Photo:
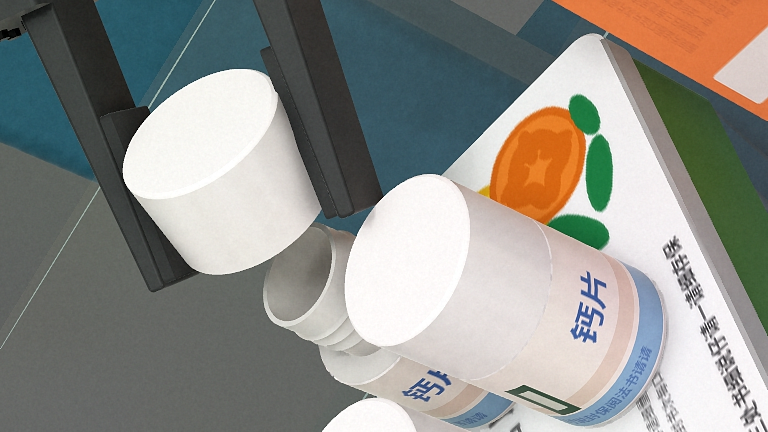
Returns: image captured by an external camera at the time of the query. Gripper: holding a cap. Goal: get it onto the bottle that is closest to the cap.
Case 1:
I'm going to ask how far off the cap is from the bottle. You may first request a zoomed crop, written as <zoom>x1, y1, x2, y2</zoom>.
<zoom>110, 62, 480, 432</zoom>
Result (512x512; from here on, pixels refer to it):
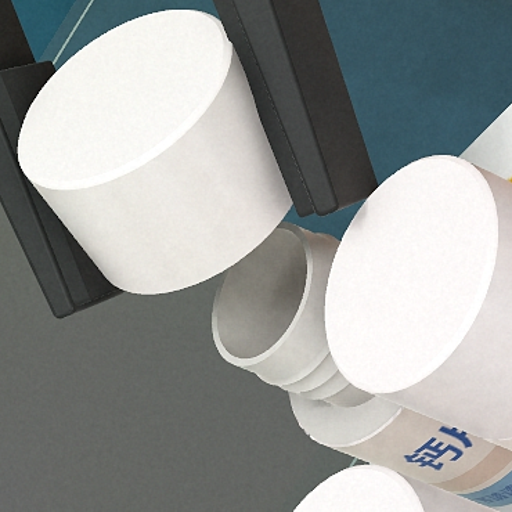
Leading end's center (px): (202, 204)
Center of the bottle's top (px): (261, 293)
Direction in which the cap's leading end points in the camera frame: [0.47, 0.67, 0.58]
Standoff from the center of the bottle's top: 18 mm
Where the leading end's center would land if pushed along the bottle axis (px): (285, 240)
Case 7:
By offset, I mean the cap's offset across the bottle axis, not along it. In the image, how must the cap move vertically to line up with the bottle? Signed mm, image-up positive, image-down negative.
-10 mm
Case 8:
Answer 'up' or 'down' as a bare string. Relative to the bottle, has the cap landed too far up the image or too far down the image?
up
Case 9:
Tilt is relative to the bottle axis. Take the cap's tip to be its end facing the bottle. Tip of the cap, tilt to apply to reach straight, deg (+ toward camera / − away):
4°
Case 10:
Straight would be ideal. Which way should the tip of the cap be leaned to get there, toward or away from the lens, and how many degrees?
Toward the lens, 4°
